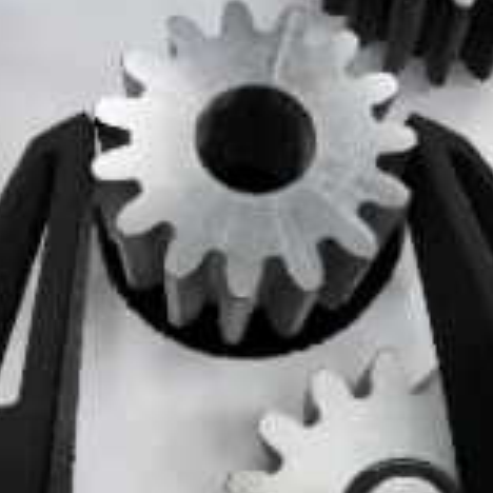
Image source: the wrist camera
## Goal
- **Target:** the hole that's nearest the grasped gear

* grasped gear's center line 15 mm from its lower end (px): (250, 171)
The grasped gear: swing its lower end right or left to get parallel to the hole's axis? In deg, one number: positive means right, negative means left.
5
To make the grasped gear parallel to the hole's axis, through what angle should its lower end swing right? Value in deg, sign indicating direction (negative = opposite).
5
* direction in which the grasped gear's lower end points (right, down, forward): [0.02, 0.42, 0.91]
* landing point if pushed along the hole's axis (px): (245, 216)
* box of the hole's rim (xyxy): [96, 65, 405, 356]
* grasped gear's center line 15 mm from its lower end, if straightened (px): (240, 171)
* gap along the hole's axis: 3.7 mm
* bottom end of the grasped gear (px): (244, 208)
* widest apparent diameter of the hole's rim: 309 px
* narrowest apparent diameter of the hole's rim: 289 px
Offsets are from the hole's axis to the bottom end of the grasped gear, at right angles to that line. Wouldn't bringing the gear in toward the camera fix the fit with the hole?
No
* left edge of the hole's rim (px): (94, 215)
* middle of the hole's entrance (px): (249, 202)
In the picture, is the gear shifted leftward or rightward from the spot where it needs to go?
It's shifted leftward.
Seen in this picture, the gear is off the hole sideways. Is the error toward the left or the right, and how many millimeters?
Toward the left, 0.9 mm
